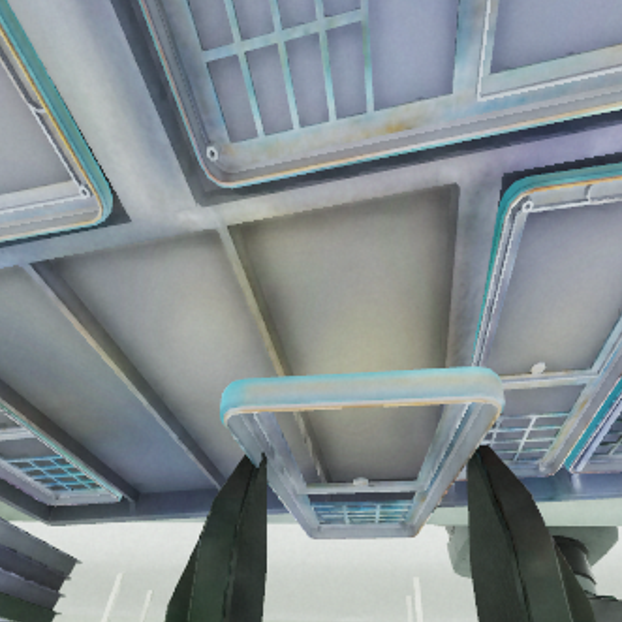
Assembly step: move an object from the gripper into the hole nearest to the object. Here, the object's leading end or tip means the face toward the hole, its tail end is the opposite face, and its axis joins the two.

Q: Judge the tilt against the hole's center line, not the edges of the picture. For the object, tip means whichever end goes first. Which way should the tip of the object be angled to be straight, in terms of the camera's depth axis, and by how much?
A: Away from the camera, 13°

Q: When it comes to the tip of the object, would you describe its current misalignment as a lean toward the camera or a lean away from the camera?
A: Toward

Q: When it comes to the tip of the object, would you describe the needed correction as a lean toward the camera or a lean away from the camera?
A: Away

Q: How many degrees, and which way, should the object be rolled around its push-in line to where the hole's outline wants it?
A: 6° counterclockwise.

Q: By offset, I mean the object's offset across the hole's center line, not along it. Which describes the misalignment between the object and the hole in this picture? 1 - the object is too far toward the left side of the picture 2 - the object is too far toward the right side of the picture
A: 1

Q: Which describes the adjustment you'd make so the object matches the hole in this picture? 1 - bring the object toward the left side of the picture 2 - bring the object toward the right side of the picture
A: 2

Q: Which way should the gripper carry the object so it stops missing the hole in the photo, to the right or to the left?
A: It should carry it to the right.
